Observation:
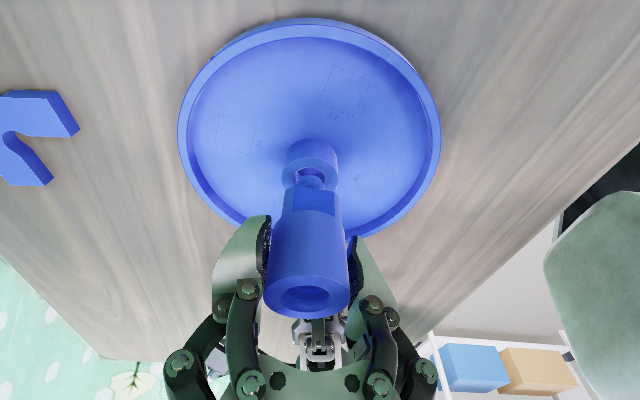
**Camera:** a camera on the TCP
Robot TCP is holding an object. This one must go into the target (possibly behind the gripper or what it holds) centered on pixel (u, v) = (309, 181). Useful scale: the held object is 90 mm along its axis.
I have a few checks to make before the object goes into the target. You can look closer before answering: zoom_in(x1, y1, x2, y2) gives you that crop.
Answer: zoom_in(220, 120, 400, 300)
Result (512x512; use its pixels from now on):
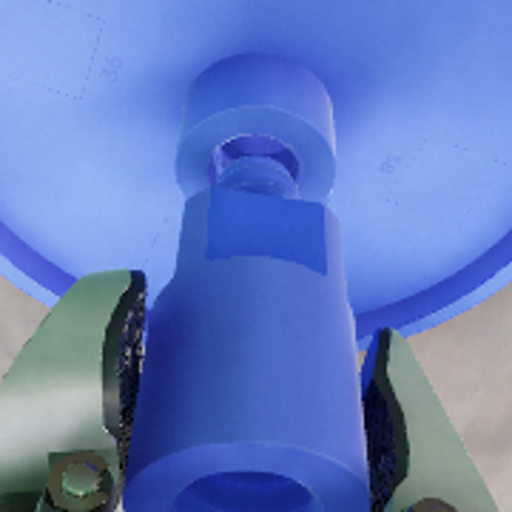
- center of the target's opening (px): (255, 174)
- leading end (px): (256, 179)
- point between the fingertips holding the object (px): (251, 320)
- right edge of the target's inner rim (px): (303, 176)
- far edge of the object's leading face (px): (255, 205)
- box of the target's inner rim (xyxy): [206, 135, 303, 209]
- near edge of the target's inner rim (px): (256, 135)
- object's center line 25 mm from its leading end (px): (254, 247)
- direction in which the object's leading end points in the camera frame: [-0.01, -0.68, 0.74]
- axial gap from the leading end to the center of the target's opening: 8.8 mm
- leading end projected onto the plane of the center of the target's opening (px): (257, 158)
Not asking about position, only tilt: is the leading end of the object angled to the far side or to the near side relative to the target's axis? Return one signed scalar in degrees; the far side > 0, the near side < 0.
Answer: +0.6
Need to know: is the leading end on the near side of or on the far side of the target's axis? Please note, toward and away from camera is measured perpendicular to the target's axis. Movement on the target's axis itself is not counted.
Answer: near side
